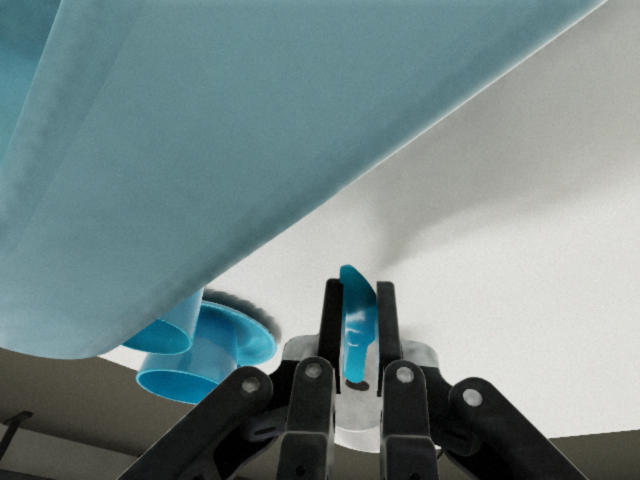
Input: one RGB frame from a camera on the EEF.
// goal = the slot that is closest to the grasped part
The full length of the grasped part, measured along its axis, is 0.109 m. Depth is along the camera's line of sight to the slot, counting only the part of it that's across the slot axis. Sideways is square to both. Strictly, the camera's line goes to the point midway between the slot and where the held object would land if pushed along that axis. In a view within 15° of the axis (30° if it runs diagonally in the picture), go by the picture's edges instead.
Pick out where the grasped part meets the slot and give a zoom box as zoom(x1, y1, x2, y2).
zoom(300, 340, 400, 440)
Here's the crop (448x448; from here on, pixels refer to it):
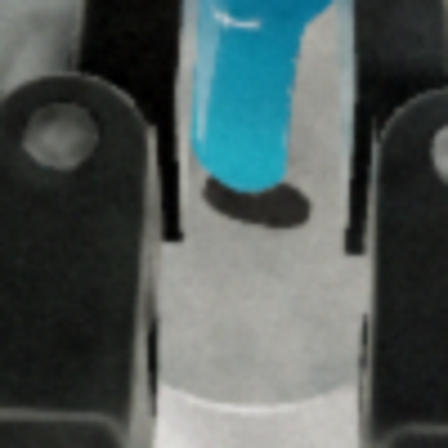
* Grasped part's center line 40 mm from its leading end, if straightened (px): (174, 42)
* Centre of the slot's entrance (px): (256, 200)
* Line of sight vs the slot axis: 22°
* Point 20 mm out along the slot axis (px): (229, 140)
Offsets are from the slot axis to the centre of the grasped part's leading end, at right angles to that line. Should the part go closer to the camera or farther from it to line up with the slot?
Farther
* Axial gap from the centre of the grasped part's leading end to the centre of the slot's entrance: 14.8 mm
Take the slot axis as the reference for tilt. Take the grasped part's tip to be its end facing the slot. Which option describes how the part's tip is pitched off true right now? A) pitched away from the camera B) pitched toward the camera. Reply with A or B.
A
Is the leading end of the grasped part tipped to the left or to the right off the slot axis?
Left
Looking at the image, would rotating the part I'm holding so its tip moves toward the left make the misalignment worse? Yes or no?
Yes
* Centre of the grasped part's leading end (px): (237, 181)
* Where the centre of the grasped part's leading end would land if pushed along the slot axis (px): (257, 224)
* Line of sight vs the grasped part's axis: 20°
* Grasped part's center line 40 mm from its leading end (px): (245, 47)
